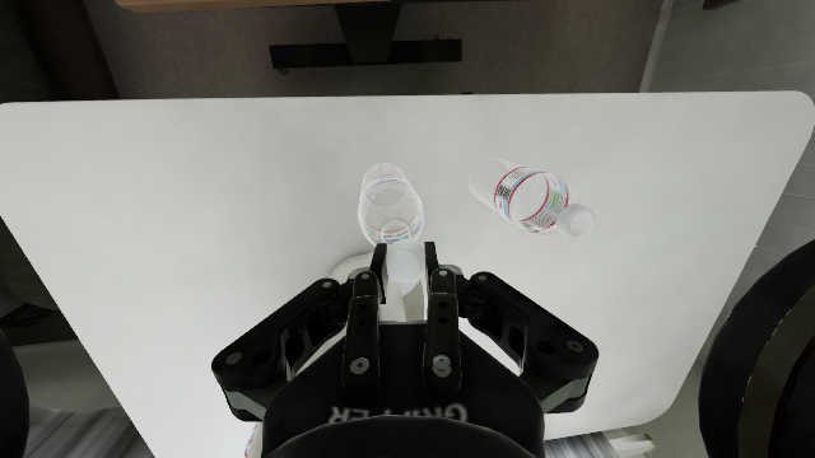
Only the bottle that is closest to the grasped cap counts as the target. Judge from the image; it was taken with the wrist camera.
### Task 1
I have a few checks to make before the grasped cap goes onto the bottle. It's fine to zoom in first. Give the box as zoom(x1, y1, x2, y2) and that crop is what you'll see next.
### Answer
zoom(350, 170, 480, 300)
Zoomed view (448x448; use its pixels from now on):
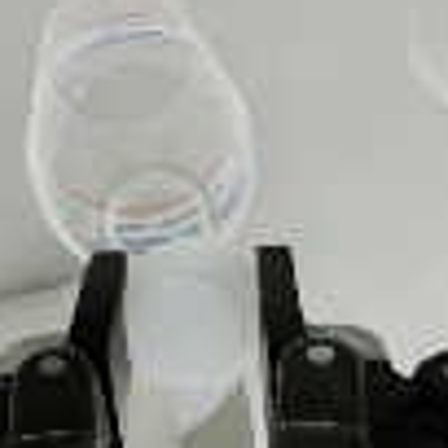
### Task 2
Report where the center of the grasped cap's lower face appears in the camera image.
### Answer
[192, 299]
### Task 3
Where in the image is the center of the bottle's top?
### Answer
[160, 236]
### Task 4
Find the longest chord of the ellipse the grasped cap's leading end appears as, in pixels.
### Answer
143
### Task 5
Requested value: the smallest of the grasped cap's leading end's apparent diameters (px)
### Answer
123
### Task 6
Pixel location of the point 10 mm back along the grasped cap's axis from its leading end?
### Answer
[192, 327]
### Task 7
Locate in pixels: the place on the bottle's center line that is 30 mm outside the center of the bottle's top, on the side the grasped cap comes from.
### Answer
[174, 298]
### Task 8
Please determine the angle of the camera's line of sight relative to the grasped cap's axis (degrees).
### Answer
31
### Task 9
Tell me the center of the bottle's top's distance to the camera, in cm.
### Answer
20.7 cm
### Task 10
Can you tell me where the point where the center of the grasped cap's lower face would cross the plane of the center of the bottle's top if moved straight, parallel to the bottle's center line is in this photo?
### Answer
[177, 243]
